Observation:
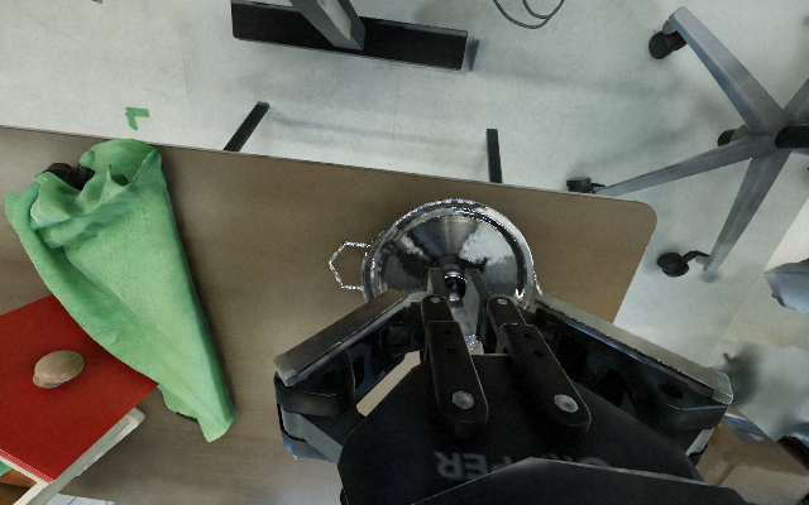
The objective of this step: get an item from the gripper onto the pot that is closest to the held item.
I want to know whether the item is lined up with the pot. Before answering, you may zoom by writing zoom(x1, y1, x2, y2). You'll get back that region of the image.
zoom(270, 110, 610, 450)
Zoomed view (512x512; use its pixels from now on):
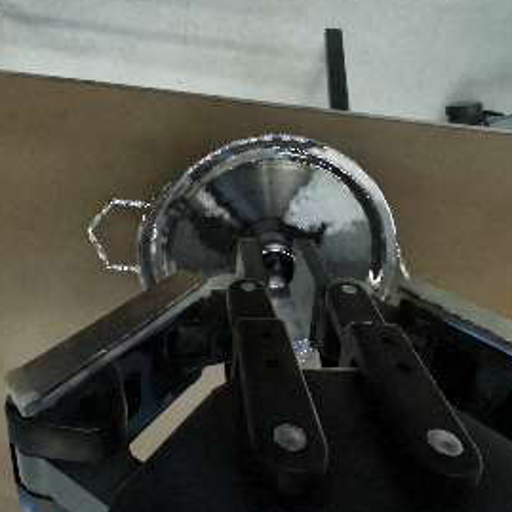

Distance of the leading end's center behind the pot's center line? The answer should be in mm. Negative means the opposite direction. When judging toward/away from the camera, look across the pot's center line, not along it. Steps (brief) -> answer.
Leading end at (271, 256), pot at (247, 262)
Gap along the axis ≈ 10.0 mm
Pushed straight on, it lands at (269, 246)
Its miss has a component of 13.8 px toward the viewer
Scale that way ≈ 2.06 px/mm
Offset = 13.8 / 2.06 = 6.7 mm
So: -6.7

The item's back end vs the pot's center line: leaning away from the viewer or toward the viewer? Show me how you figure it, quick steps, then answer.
Leading end at (271, 256)
10 mm back along its center line: (274, 265)
If it were straight, that would be at (273, 267)
The difference has a component of 2.7 px toward the viewer
At about 2.28 px/mm, that's 2.7 / 2.28 = 1.2 mm
Its back end leans asin(1.2 / 10) = 7° that way, so its leading end points away from the viewer
So: Toward

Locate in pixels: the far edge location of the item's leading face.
(283, 362)

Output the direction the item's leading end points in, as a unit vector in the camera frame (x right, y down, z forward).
[0.06, -0.25, 0.97]

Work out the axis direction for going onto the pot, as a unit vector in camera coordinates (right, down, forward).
[0.07, -0.36, 0.93]

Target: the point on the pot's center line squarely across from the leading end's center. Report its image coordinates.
(248, 273)

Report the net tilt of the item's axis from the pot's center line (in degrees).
7 deg
